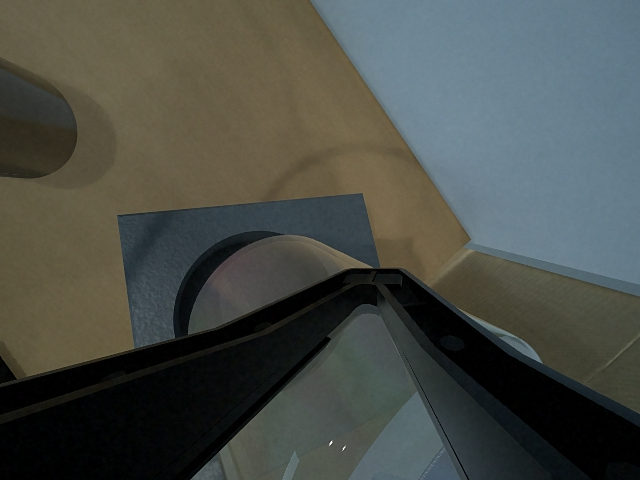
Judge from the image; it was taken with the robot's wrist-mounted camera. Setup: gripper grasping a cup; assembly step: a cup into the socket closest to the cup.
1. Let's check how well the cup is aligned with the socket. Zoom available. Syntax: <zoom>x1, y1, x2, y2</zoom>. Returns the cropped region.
<zoom>70, 110, 440, 480</zoom>
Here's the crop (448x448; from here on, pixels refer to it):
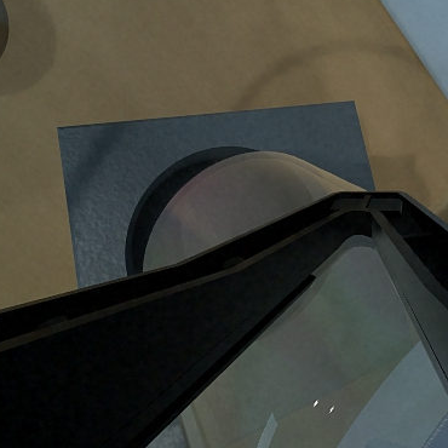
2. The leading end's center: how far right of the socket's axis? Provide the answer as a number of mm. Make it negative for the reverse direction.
4.1
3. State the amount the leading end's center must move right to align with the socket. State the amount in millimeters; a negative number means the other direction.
-4.1
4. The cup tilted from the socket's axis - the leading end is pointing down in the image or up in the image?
up
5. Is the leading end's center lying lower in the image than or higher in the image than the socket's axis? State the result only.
lower
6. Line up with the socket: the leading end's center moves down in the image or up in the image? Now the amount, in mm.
3.3 mm up
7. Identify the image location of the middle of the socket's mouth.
[234, 240]
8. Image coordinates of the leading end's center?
[256, 252]
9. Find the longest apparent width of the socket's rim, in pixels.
206
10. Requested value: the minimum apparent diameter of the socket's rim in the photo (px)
192
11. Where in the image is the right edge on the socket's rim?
[322, 239]
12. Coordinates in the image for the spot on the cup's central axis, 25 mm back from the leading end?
[291, 291]
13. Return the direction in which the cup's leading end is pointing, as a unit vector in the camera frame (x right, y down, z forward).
[-0.51, -0.20, 0.84]
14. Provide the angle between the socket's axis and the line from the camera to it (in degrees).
12
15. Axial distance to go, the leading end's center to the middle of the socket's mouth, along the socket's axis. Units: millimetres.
Unclear when looking along the axis: roughly 10 to 24 mm. A look from the side would settle it.
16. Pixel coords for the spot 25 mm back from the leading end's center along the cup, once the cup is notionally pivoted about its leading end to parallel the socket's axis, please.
[280, 258]
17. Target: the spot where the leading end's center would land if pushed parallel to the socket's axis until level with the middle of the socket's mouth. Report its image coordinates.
[244, 249]
